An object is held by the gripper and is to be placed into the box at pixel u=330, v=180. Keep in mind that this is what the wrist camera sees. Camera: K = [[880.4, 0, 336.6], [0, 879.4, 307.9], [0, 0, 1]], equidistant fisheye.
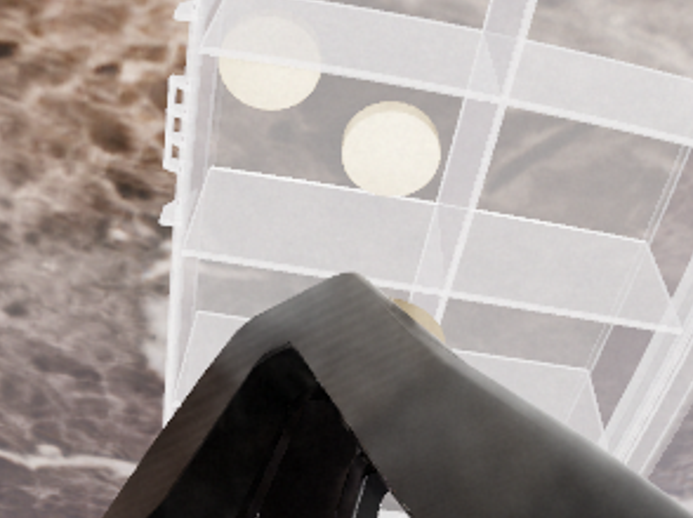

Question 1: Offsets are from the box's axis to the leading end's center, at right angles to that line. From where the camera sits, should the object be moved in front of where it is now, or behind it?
in front
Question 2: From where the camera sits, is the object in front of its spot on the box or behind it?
behind
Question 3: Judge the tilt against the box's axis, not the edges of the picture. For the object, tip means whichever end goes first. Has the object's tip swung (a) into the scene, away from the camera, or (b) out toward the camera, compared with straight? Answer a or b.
b
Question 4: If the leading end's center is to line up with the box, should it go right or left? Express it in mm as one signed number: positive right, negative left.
-7.4
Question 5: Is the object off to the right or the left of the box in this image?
The right
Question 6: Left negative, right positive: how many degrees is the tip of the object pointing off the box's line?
11.3°
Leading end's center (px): (394, 326)
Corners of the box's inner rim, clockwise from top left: (199, 54), (498, 104), (443, 291), (182, 250)
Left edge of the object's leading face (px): (343, 317)
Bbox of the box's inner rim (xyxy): [182, 54, 498, 291]
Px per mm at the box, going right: 9.5
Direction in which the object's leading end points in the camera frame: [0.24, -0.69, 0.68]
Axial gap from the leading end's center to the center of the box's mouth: 3.8 mm
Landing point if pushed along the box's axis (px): (394, 305)
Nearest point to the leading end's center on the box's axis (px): (329, 199)
